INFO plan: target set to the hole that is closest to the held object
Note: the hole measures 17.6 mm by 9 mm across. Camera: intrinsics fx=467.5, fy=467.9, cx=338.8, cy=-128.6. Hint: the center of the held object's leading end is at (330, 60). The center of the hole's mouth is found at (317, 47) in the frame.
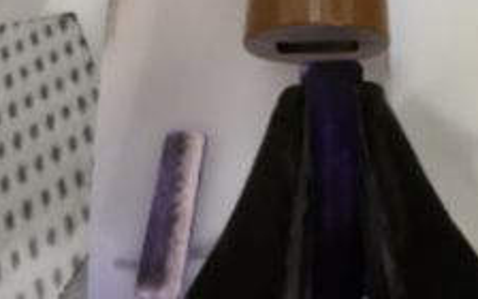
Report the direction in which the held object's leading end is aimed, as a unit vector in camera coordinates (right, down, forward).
[-0.04, -0.94, 0.34]

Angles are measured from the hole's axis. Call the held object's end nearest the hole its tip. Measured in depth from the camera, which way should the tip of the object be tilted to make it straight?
Away from the camera

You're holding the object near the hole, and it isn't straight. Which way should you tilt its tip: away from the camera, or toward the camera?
away

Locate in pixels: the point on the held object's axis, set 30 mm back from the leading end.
(336, 237)

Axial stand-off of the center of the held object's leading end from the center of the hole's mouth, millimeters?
4 mm

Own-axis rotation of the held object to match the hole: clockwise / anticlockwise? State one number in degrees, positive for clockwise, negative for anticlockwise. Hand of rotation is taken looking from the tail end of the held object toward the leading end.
-7

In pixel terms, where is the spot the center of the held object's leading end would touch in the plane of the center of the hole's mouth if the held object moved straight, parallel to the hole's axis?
(330, 42)

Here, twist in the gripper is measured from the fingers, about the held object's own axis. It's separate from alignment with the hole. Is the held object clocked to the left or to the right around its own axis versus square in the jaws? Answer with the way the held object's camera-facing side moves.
Right

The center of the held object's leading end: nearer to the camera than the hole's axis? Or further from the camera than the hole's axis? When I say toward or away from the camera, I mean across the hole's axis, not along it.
Nearer

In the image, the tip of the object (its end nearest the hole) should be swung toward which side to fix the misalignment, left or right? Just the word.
right

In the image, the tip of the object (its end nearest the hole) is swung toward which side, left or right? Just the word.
left

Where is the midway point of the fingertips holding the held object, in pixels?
(332, 105)

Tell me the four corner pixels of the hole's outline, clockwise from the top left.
(274, 42), (359, 40), (357, 52), (278, 53)

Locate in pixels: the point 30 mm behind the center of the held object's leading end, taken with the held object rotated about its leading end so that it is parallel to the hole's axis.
(332, 248)
